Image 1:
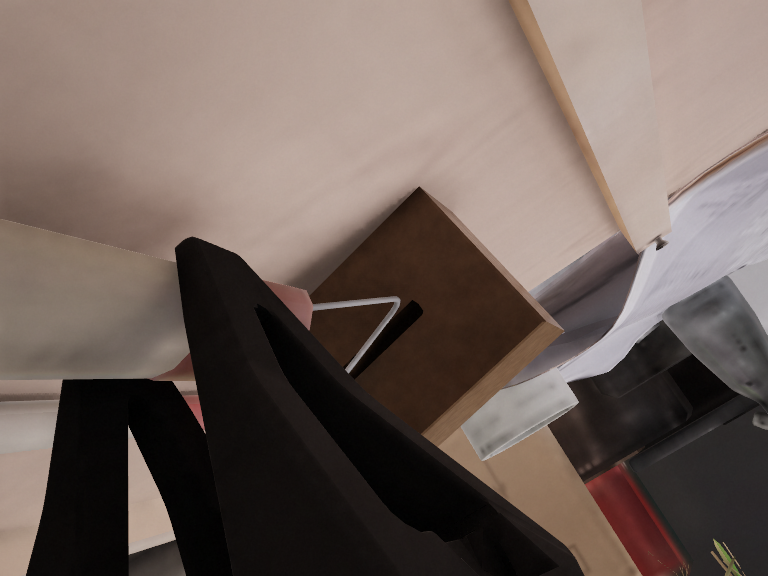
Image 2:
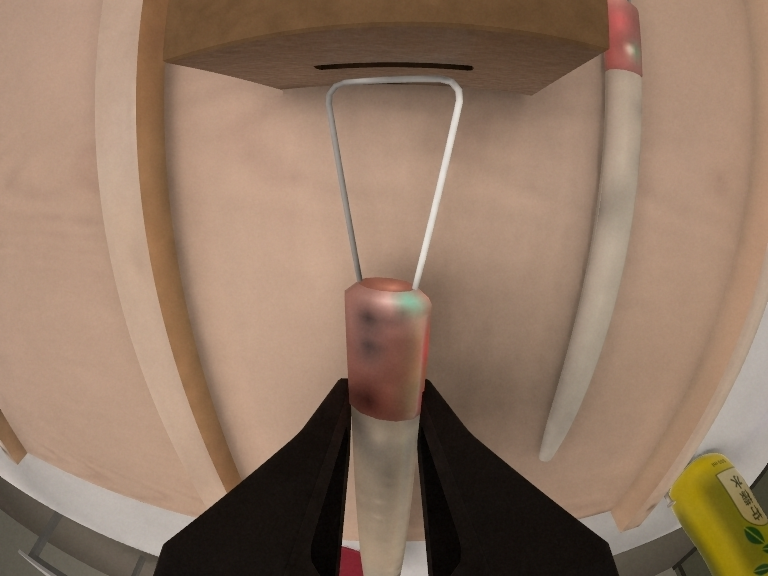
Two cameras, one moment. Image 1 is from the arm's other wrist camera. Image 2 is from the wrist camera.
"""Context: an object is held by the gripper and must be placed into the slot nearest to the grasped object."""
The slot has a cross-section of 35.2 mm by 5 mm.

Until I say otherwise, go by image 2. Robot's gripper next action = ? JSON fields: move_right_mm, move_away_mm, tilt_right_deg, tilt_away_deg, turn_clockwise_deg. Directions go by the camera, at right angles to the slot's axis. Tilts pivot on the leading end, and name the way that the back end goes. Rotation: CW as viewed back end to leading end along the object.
{"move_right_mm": 0.1, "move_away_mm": -1.2, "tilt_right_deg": -1, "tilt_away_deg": 0, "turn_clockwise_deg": 8}
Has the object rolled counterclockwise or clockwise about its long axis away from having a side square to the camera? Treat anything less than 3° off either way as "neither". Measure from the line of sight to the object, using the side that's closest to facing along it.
Counterclockwise
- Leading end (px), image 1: [368, 344]
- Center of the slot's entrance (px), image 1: [373, 349]
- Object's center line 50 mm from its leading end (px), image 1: [280, 335]
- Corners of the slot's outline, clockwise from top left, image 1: [323, 385], [413, 298], [425, 311], [334, 398]
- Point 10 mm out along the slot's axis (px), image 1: [360, 347]
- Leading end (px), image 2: [390, 76]
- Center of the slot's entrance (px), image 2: [391, 64]
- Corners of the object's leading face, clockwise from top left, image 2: [332, 80], [453, 74], [454, 76], [335, 81]
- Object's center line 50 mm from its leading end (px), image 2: [387, 287]
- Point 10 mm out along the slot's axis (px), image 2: [390, 107]
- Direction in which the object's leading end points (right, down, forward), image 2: [0.01, -0.92, -0.39]
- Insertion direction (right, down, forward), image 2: [0.03, -0.92, -0.39]
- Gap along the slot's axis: 2.5 mm
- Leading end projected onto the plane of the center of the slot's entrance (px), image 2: [391, 66]
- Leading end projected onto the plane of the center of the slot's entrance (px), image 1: [371, 345]
